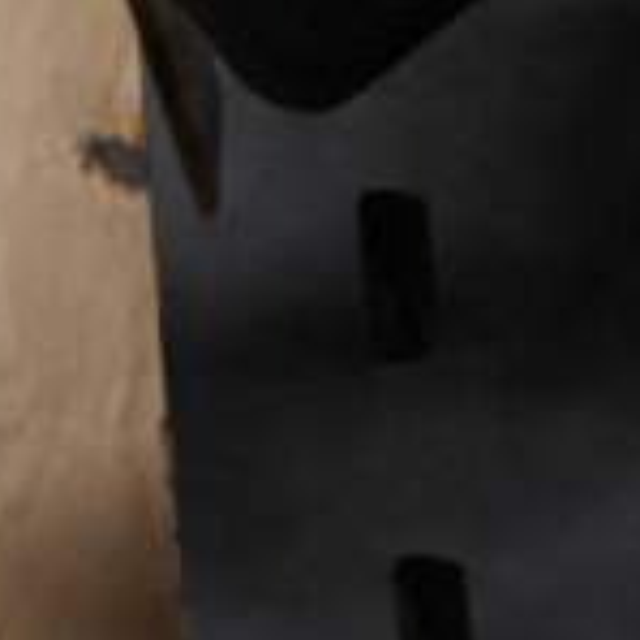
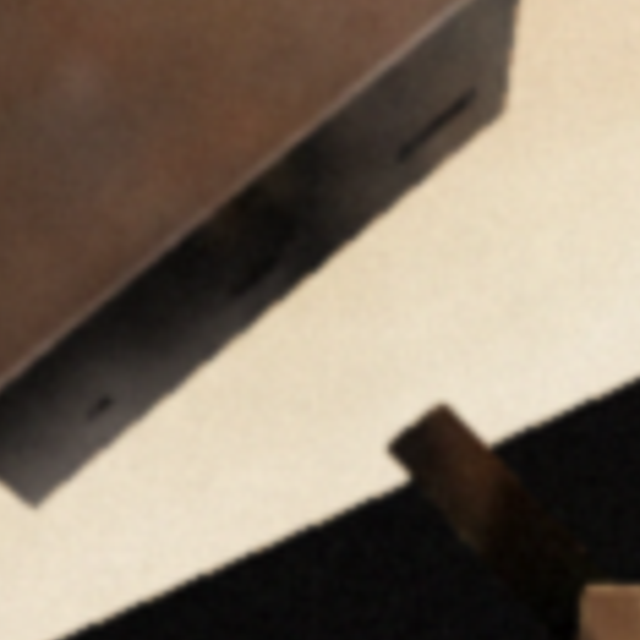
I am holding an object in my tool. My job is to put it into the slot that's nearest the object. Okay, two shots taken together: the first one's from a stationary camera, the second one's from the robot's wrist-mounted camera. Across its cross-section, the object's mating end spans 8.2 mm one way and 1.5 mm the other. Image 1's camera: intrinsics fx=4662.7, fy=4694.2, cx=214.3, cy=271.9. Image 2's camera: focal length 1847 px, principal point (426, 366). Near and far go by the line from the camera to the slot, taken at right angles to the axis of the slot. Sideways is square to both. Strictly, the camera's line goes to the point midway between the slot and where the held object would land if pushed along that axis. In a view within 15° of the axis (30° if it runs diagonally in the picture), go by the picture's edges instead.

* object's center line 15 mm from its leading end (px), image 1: (172, 24)
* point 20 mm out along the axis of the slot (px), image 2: (406, 412)
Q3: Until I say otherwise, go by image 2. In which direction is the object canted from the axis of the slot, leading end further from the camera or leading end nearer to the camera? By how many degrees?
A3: further, 3.9°
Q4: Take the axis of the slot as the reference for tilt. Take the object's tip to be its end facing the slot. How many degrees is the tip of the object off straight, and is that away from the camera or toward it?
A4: 3.9°, away from the camera
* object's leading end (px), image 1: (212, 156)
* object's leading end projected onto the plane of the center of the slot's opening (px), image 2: (281, 278)
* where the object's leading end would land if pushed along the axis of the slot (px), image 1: (282, 305)
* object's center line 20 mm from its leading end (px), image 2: (548, 568)
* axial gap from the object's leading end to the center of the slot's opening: 1.99 cm
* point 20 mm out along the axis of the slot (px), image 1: (336, 121)
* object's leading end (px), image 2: (412, 421)
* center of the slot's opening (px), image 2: (271, 264)
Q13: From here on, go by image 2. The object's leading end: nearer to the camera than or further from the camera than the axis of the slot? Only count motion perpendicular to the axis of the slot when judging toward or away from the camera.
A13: further
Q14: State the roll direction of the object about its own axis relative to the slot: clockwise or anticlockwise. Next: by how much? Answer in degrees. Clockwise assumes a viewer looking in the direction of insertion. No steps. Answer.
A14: clockwise, 5.5°
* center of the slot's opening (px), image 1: (398, 274)
